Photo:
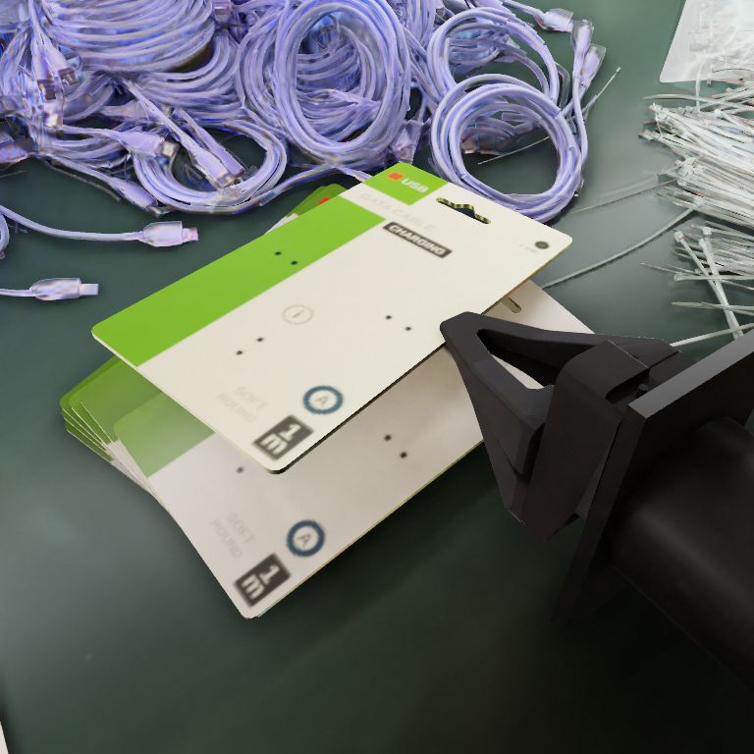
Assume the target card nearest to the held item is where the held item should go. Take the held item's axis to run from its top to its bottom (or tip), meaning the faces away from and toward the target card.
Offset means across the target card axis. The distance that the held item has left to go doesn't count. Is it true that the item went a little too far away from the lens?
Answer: Yes
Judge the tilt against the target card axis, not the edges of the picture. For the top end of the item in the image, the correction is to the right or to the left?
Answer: left
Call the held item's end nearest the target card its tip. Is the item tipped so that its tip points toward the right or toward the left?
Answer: Its tip points toward the left.
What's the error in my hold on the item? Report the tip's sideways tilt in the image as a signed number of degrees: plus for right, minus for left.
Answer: -4.4°
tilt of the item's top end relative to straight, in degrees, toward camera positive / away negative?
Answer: -13.4°
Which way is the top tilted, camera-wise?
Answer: Away from the camera.
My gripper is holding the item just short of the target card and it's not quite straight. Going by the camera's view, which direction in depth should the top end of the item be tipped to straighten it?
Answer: Toward the camera
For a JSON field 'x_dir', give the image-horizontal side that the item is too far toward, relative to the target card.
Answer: left
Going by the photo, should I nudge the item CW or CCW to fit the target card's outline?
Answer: Nudge it 9.7° CW.
